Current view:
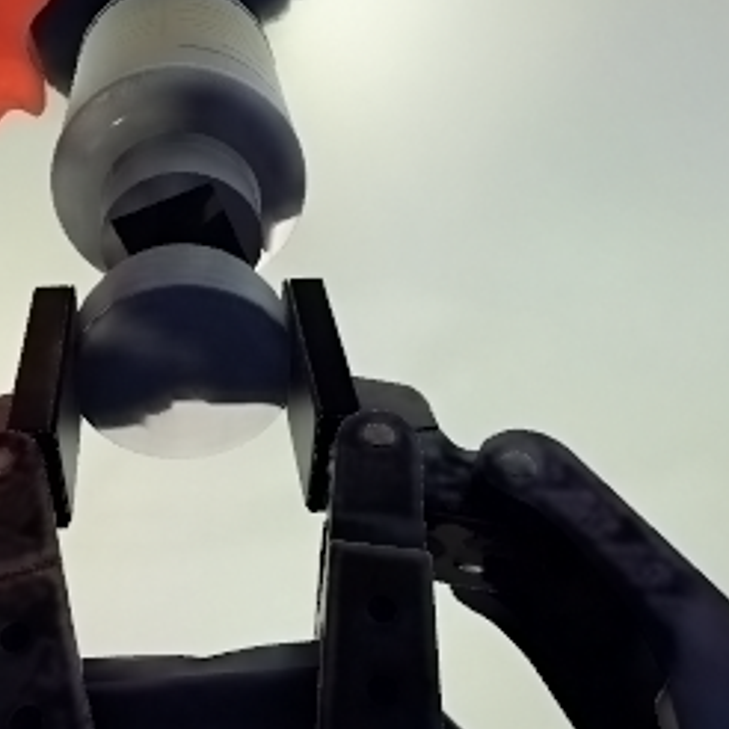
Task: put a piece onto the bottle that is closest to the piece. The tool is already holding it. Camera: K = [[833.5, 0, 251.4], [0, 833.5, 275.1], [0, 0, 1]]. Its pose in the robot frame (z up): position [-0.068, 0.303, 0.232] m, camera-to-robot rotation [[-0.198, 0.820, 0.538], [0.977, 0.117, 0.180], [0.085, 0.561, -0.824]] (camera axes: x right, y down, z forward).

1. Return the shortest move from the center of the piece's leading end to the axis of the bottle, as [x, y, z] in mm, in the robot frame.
[-9.9, -1.4, 0.0]

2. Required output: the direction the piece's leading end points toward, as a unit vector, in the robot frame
[0.02, 0.00, -1.00]

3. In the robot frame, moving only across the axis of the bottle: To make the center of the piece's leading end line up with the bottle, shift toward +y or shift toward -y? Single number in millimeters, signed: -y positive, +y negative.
+1.4

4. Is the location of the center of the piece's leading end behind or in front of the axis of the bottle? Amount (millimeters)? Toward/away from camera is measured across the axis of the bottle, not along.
behind, 9.9 mm

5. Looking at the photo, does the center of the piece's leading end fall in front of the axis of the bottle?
no

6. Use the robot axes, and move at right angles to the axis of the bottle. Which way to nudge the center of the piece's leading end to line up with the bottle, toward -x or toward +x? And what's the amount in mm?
-x, 9.9 mm

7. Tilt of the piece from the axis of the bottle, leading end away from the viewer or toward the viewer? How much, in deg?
away, 1°
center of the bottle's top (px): (182, 244)
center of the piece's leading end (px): (182, 325)
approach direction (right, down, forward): [-0.08, -0.56, 0.82]
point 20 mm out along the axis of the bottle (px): (183, 304)
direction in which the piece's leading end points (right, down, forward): [-0.09, -0.55, 0.83]
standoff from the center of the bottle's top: 13.2 mm
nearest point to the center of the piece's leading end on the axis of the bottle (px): (183, 282)
